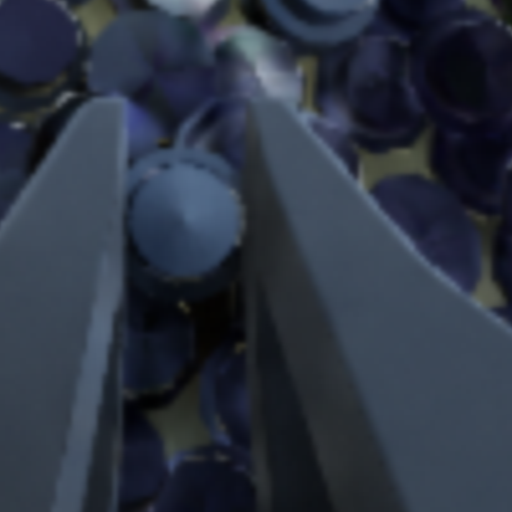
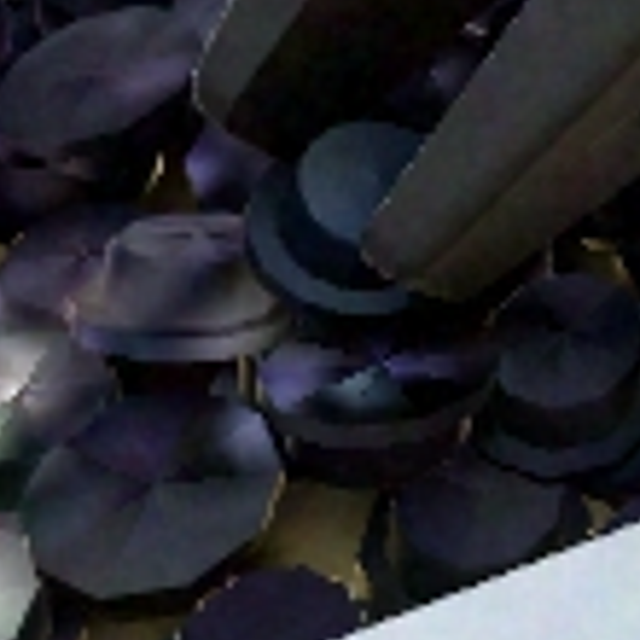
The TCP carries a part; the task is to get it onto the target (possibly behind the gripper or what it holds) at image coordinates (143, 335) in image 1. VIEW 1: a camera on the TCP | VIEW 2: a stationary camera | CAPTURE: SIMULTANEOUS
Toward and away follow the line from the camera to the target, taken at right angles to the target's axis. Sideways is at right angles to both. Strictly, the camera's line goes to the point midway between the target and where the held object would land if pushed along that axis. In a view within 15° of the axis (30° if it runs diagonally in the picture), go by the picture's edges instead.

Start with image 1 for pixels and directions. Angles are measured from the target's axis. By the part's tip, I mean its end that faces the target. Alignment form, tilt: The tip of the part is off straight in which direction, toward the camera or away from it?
The tip is off straight by 14.5° away from the camera.

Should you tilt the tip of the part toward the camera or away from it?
toward

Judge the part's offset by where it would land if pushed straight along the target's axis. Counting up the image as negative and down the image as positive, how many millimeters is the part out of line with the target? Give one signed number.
-7 mm

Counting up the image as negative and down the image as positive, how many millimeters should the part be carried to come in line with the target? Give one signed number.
+7 mm

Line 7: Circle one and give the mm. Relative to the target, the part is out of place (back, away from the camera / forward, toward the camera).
Back, away from the camera, 6 mm
